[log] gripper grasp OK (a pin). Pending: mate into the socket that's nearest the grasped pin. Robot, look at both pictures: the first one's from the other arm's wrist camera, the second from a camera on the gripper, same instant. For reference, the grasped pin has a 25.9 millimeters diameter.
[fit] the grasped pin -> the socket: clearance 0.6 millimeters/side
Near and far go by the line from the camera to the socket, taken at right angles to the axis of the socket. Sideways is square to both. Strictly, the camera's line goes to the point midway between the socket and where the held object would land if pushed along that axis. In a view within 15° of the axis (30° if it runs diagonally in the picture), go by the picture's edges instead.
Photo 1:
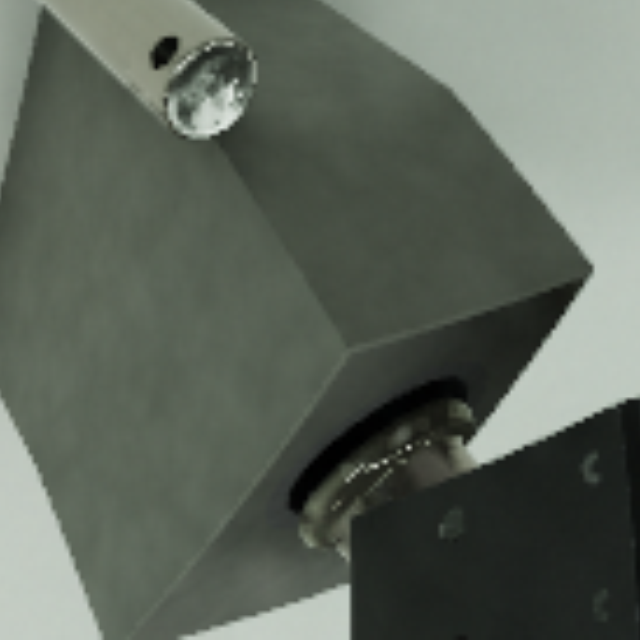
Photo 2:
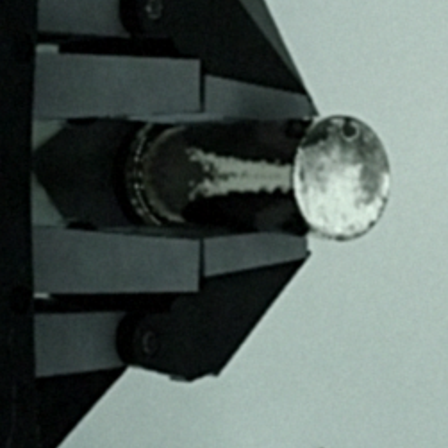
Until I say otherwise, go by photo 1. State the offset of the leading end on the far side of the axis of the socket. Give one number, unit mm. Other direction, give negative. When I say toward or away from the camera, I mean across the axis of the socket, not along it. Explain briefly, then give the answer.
Photo 1: leading end at (378, 463), socket at (379, 449)
Photo 2: leading end at (174, 173), socket at (166, 174)
Let g be the gap along the axis, d the offset away from photo 1's camera, and s the offset to the right in photo 1
s ≈ -1.0 mm
In photo 1 it looks 1.6 mm out along the axis: 0.94 g + 0.35 d = 1.6
In photo 2 it looks -0.4 mm across the axis (down is positive): -1.0 d - 0.03 s = -0.4
Solving: g = 1.5 mm, d = 0.4 mm
Answer: 0.4
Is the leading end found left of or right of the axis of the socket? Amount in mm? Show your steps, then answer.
Leading end at (378, 463), socket at (379, 449)
Gap along the axis ≈ 1.6 mm
Pushed straight in, it lands at (373, 454)
Its miss has a component of 7.7 px left
Scale that way ≈ 8.05 px/mm
Offset = 7.7 / 8.05 = 1.0 mm
Answer: Left, 1.0 mm
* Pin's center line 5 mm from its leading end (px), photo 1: (397, 491)
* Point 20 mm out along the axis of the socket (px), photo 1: (445, 567)
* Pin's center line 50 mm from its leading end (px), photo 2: (294, 177)
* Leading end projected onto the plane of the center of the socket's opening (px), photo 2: (170, 173)
